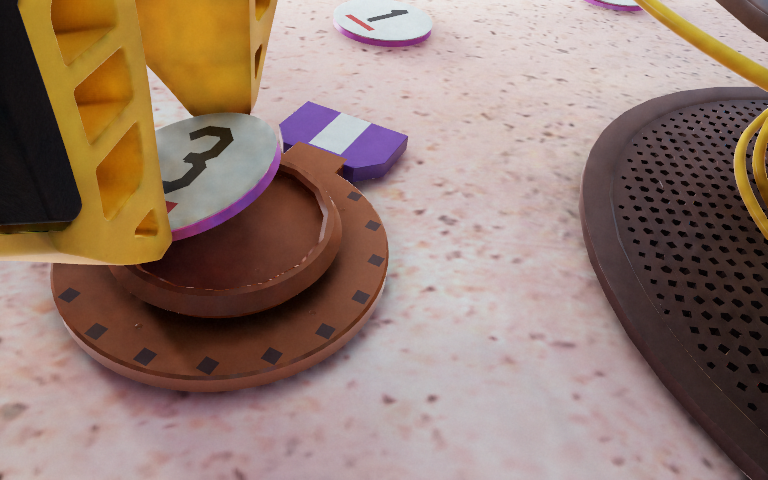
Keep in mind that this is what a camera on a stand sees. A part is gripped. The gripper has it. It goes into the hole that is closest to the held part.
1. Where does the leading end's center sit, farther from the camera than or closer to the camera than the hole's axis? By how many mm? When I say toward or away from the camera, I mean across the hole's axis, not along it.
5.0 mm farther

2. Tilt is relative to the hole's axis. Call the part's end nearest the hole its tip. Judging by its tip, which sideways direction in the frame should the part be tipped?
Left

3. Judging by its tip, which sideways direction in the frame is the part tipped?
Right

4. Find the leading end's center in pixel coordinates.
x=189, y=178

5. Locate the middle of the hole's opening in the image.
x=226, y=214

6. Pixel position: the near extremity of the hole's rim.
x=238, y=287

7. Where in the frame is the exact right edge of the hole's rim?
x=323, y=202

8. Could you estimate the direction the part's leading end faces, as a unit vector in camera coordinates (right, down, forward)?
[0.19, 0.71, 0.68]

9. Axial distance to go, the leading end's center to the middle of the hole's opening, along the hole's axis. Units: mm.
6.7 mm

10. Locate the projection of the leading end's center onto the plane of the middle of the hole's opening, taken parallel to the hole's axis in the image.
x=193, y=203
